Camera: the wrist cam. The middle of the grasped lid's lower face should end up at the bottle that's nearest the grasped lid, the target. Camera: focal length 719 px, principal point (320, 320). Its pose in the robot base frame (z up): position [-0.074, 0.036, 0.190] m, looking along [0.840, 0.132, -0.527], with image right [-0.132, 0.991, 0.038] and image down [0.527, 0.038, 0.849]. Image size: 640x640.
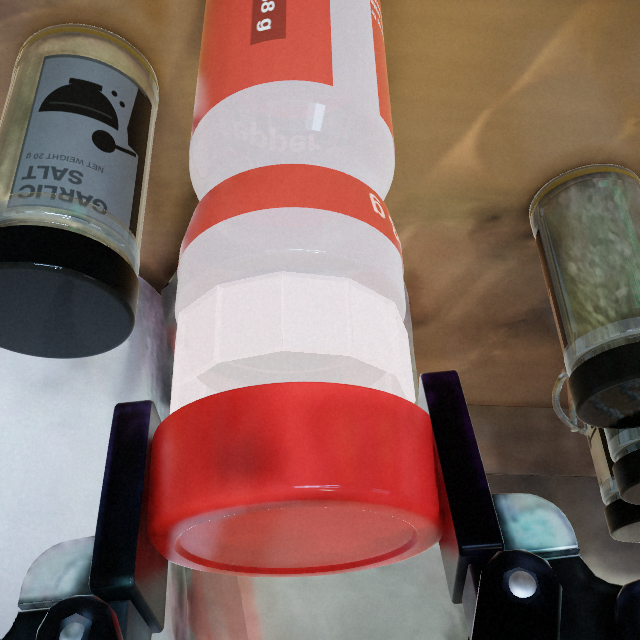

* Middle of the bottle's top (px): (292, 407)
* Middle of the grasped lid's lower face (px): (296, 444)
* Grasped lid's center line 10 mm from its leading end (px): (297, 494)
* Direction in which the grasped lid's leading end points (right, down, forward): [-0.04, -0.85, 0.53]
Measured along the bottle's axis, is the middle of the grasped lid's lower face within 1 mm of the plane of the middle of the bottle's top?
No
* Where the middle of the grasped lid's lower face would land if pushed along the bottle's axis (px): (295, 411)
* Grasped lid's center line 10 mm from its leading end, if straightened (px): (297, 494)
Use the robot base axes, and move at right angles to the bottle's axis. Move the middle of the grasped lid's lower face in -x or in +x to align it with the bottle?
-x
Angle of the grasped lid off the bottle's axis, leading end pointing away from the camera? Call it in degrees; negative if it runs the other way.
0
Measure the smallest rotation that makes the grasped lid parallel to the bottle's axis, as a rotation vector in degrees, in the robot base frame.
[0, 0, 0]
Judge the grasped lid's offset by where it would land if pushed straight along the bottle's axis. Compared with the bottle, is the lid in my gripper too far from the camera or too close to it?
It's too far from the camera.
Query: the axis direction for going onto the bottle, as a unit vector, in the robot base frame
[0.00, 0.00, -1.00]
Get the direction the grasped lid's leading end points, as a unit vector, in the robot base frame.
[0.00, 0.00, -1.00]
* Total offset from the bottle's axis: 2.0 mm
